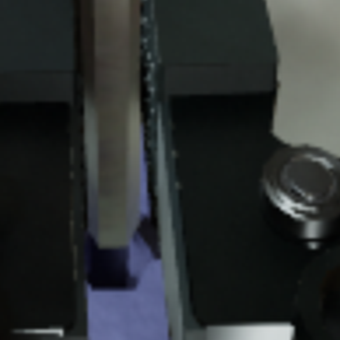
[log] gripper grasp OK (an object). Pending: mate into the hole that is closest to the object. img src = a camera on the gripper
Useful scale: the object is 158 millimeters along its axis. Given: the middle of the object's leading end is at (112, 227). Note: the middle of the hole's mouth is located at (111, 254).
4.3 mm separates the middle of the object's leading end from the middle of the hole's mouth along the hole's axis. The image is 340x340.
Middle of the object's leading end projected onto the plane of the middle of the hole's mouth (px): (111, 254)
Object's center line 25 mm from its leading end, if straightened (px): (117, 44)
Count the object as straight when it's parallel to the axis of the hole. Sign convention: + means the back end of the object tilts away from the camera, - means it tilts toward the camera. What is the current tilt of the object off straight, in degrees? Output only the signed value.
-4
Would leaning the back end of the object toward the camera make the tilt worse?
Yes
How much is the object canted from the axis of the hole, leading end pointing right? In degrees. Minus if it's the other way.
1
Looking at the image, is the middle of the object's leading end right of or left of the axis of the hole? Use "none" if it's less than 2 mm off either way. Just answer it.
none
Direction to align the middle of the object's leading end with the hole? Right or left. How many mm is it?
Right, 0.1 mm
